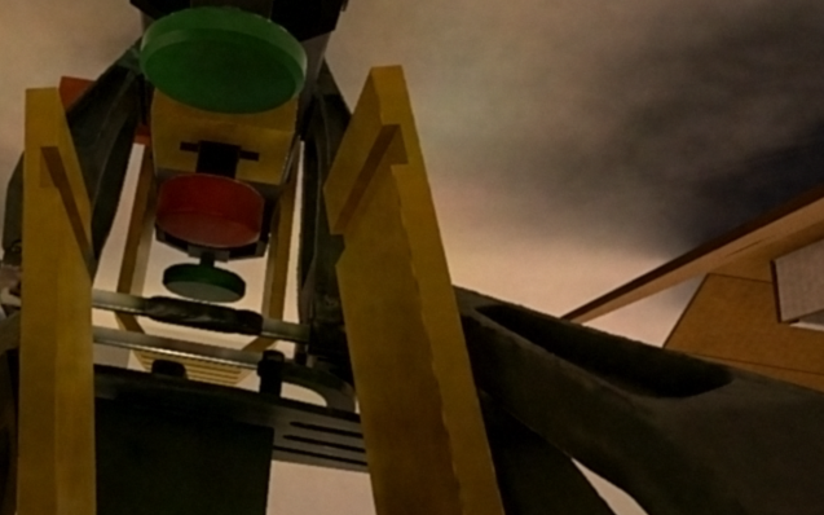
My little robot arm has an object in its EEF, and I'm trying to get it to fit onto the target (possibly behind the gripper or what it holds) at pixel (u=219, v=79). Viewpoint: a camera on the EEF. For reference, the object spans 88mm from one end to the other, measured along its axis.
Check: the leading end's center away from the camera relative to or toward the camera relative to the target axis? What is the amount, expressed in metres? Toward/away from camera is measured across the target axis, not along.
0.002 m toward

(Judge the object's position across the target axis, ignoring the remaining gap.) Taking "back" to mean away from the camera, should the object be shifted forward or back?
back

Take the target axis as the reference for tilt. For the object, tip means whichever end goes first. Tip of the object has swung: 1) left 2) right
1

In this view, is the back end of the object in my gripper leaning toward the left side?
No

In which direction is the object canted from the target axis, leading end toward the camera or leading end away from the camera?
Away

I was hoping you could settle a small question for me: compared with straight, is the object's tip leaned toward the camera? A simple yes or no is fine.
No

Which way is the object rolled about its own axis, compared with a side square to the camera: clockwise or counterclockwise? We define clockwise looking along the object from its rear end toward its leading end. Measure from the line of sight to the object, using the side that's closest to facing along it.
Clockwise
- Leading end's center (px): (209, 144)
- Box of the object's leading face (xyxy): [25, 63, 402, 204]
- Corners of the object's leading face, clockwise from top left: (25, 87), (402, 63), (346, 186), (66, 204)
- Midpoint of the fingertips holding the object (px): (228, 348)
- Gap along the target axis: 0.014 m
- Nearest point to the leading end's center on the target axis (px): (208, 148)
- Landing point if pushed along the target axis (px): (220, 75)
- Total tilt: 13°
